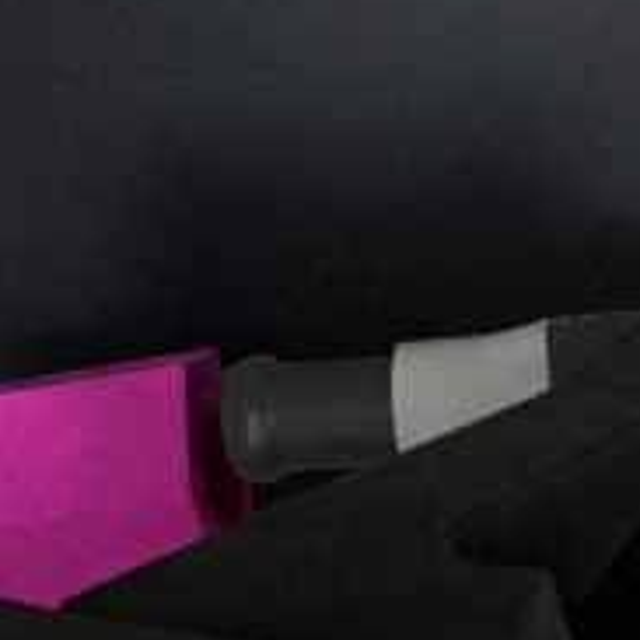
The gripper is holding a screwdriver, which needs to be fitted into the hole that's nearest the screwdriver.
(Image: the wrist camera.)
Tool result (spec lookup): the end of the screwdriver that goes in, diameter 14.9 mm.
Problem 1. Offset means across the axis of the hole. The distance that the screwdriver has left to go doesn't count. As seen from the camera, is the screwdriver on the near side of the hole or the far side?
near
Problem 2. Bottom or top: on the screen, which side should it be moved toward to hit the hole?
bottom
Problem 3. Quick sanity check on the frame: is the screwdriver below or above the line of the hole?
Above
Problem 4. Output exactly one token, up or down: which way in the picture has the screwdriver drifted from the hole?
up
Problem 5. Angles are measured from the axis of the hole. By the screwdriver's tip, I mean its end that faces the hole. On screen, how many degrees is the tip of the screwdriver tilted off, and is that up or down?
5°, up
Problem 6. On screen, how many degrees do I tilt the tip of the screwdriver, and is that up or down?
5°, down
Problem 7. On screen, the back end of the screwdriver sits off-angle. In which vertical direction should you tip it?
Up
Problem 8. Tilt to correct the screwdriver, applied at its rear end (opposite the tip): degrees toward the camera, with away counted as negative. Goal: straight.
-5°
